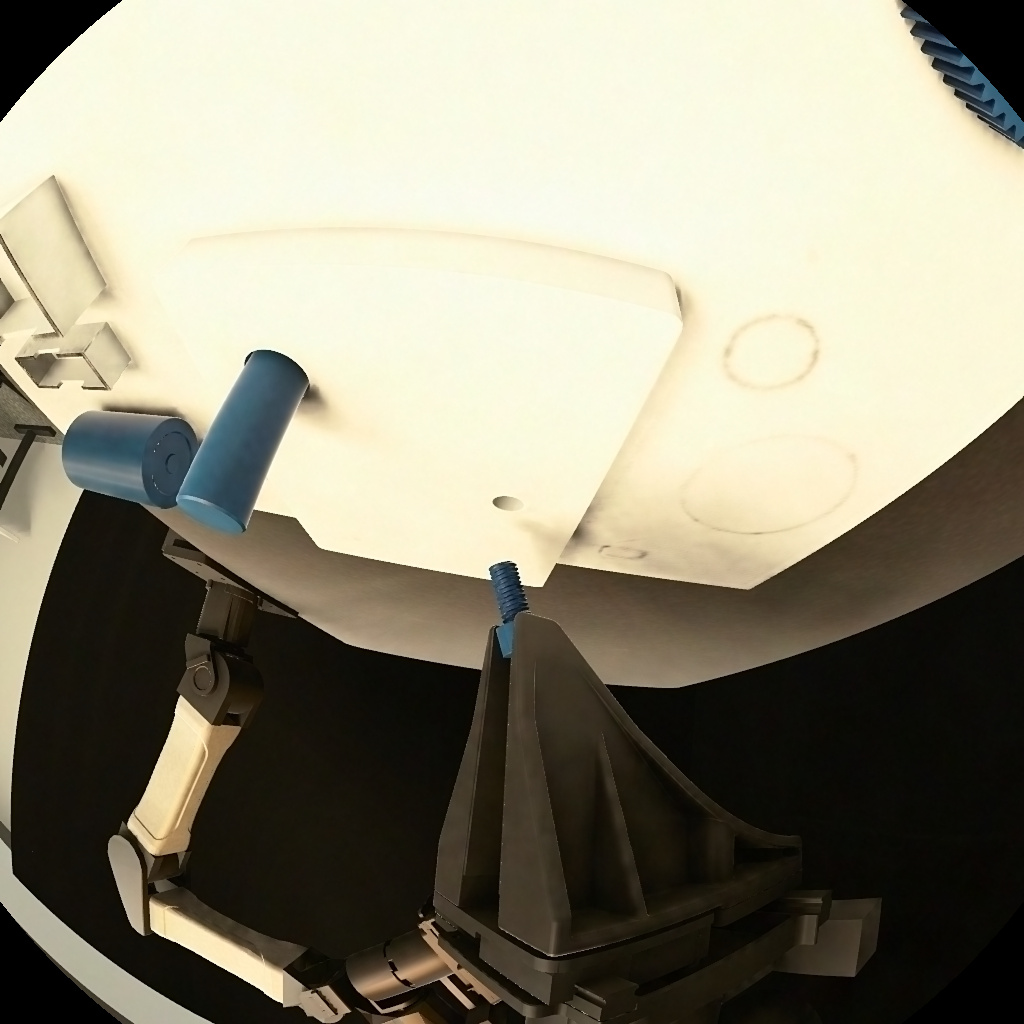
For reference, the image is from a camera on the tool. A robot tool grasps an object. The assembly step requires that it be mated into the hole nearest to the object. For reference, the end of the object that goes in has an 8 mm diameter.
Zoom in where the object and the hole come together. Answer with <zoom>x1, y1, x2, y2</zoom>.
<zoom>370, 450, 570, 650</zoom>
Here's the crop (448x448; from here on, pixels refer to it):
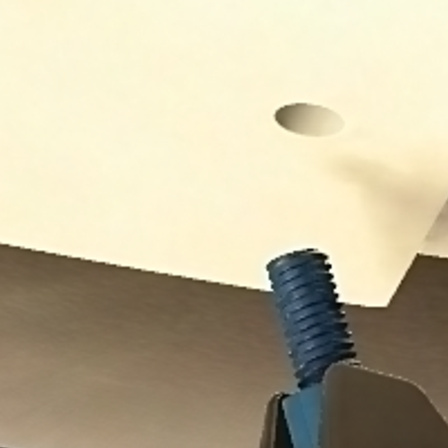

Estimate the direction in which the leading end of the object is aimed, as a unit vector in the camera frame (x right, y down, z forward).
[-0.26, -0.87, 0.42]

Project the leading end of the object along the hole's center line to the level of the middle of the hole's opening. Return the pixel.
(315, 134)

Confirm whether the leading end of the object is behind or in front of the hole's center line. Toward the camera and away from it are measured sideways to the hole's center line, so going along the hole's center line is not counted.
behind

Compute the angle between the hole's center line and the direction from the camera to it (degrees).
62°

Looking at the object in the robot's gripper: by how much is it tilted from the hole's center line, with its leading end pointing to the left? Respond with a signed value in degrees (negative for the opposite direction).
+23

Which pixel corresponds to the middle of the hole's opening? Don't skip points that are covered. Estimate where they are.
(309, 121)

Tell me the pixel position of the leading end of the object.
(296, 260)

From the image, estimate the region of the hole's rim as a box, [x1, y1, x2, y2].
[275, 104, 344, 138]

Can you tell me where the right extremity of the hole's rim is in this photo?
(344, 127)

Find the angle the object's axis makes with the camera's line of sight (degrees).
72°
